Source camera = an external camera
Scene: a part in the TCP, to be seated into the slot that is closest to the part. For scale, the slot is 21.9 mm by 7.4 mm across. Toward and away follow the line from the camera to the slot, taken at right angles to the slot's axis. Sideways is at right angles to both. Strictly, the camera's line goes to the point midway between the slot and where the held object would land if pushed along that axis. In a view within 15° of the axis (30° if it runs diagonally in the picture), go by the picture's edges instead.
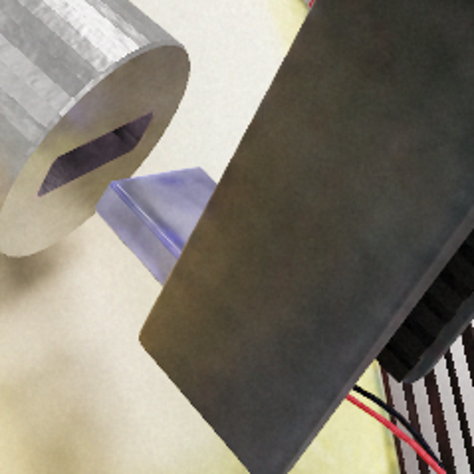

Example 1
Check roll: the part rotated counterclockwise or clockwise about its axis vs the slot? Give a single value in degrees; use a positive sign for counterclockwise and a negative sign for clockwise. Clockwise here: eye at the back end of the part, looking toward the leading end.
-11
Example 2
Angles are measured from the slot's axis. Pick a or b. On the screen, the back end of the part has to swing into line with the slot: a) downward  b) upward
b
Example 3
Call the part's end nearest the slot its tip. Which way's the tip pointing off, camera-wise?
Away from the camera.
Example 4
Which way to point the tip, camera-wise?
Toward the camera.
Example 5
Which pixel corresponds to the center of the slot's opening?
(97, 153)
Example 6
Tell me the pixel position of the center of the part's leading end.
(146, 184)
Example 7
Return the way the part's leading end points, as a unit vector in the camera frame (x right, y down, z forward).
[-0.61, -0.60, 0.51]
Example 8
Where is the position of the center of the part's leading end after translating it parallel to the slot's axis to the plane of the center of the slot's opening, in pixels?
(102, 144)
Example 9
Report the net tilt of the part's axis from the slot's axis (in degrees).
7
